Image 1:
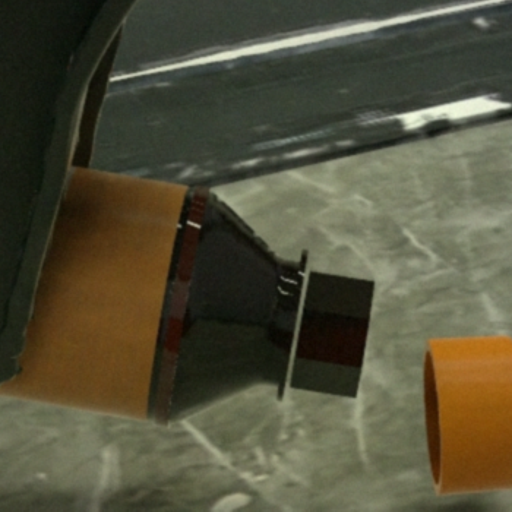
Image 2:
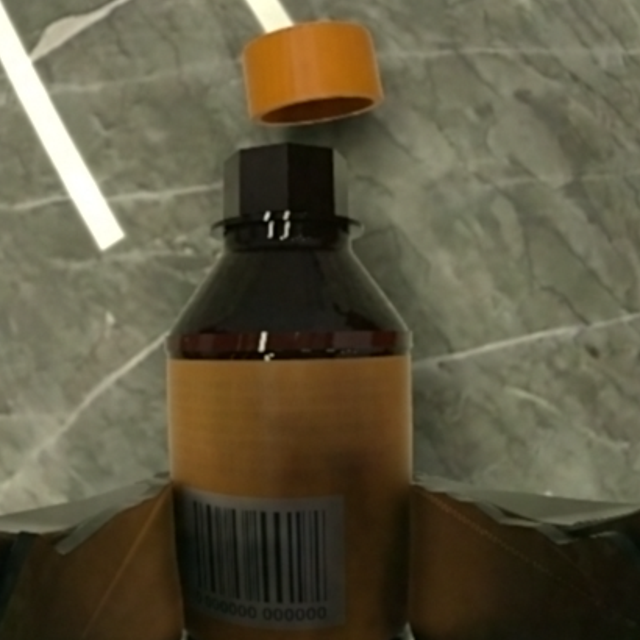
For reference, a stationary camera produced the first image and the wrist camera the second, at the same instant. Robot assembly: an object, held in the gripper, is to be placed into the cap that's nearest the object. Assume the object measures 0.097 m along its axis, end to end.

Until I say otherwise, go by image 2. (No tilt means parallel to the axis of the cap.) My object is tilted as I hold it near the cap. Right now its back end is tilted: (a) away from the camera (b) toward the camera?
b
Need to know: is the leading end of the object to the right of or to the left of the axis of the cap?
Left
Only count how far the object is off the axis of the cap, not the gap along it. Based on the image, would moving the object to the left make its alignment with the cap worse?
Yes
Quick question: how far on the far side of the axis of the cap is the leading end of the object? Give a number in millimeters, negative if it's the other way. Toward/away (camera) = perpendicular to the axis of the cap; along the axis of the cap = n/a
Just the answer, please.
-13.1
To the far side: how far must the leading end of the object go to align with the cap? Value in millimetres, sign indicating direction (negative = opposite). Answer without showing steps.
13.1
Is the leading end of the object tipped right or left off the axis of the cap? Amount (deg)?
Right, 7 deg
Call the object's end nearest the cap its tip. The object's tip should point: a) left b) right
a
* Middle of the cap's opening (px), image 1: [432, 417]
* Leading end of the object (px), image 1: [366, 337]
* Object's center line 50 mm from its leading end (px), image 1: [94, 289]
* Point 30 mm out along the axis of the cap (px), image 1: [266, 427]
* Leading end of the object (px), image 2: [285, 160]
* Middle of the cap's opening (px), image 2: [317, 110]
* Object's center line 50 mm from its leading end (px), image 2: [290, 432]
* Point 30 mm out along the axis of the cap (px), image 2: [338, 251]
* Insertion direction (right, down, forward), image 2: [-0.15, -0.98, -0.10]
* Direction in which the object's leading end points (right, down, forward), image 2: [-0.02, -0.99, 0.10]
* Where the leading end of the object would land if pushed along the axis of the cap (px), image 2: [276, 104]
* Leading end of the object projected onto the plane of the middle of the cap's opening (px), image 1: [425, 333]
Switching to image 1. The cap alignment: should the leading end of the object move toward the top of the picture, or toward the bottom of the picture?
Down
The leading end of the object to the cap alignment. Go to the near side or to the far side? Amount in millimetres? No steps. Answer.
Near side, 1.5 mm
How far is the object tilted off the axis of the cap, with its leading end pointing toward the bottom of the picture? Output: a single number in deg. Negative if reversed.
14
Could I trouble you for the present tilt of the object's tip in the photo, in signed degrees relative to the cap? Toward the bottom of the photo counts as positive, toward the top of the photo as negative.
+14°
